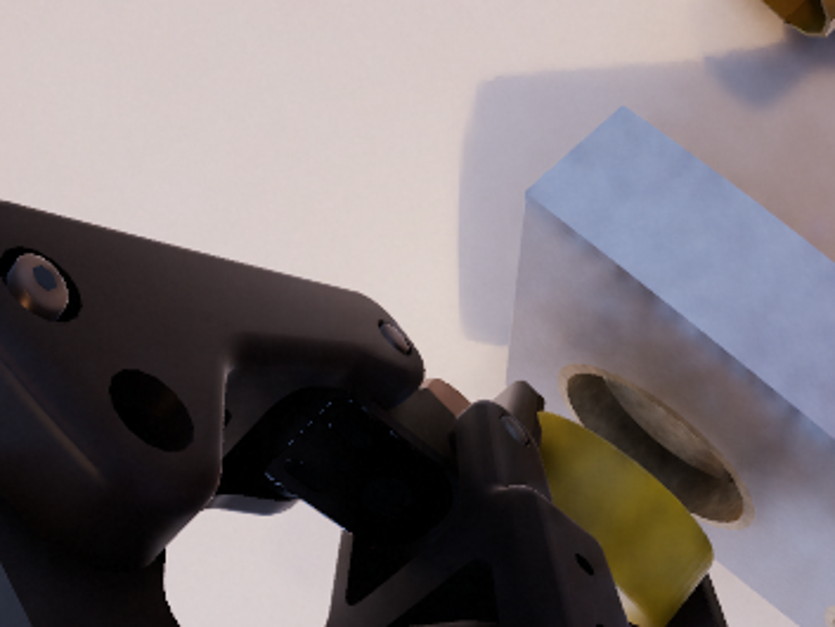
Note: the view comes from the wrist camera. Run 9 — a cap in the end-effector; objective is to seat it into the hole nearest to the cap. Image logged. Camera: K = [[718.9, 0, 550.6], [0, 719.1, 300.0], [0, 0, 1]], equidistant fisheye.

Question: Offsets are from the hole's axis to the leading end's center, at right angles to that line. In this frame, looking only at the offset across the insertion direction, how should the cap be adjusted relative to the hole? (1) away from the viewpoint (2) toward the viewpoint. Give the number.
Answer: 1
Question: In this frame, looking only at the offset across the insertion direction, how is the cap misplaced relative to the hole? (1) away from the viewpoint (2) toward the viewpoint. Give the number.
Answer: 2
